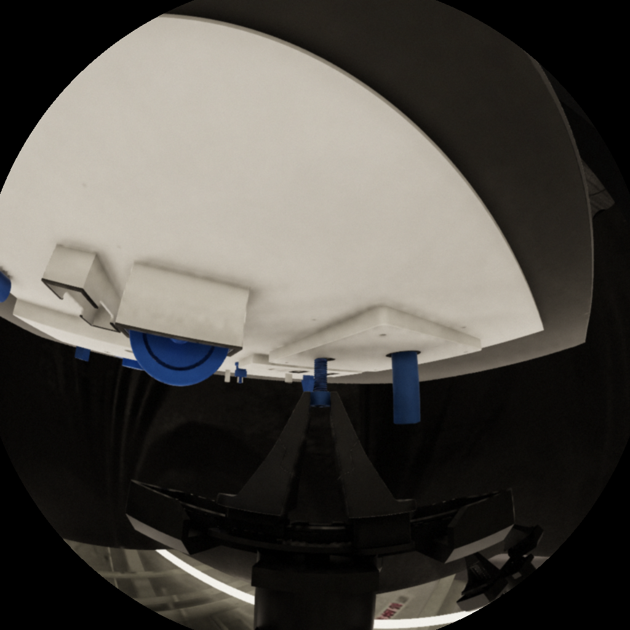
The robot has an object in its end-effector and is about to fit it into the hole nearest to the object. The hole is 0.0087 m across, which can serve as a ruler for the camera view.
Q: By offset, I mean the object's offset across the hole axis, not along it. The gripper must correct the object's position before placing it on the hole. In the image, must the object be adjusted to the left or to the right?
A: To the right
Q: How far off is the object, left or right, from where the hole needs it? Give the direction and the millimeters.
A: 2.9 mm left
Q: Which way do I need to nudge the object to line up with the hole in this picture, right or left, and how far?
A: Right, 2.9 mm
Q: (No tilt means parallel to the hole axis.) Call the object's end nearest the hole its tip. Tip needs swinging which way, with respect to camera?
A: Toward the camera.
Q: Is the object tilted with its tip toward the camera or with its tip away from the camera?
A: It's tilted 8° with its tip away from the camera.
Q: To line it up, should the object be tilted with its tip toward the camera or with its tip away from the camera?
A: Tilt it 8° with its tip toward the camera.
